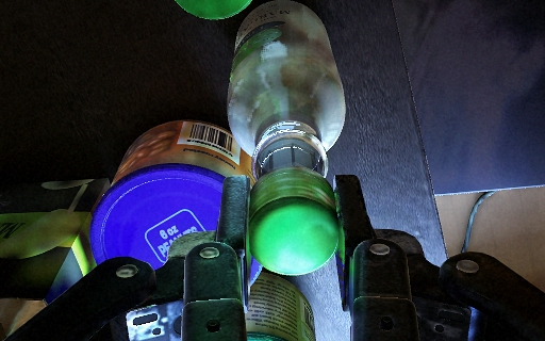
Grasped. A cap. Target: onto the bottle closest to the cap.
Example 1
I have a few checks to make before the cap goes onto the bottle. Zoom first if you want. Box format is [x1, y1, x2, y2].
[240, 110, 370, 240]
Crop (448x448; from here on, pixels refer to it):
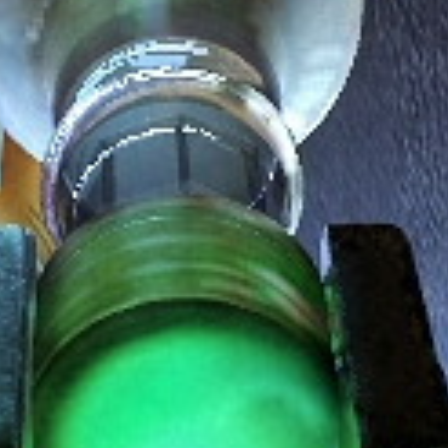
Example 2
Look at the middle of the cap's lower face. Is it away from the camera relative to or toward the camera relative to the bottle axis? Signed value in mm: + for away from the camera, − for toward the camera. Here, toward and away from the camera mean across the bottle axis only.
-2
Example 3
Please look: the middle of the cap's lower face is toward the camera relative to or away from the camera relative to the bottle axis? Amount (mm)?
Toward, 2 mm
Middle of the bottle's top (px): [178, 282]
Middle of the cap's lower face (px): [179, 326]
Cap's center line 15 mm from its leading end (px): [183, 423]
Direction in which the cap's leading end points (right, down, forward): [0.00, -0.46, 0.89]
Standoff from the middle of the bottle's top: 11 mm
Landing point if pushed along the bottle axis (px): [175, 263]
